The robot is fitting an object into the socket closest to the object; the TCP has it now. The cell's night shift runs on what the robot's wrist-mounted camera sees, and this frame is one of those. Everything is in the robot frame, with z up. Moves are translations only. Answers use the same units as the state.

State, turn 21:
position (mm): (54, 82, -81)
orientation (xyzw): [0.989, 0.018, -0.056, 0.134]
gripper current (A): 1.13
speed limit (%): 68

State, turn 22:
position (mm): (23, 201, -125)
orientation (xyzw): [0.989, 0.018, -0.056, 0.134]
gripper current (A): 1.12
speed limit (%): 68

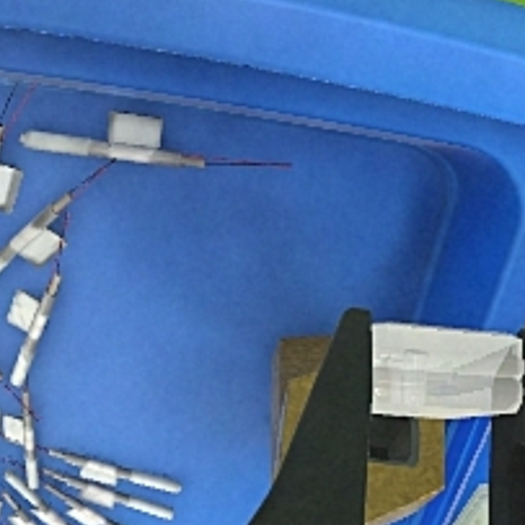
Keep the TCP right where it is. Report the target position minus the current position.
(0, 0, 0)
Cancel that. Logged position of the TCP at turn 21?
(54, 82, -81)
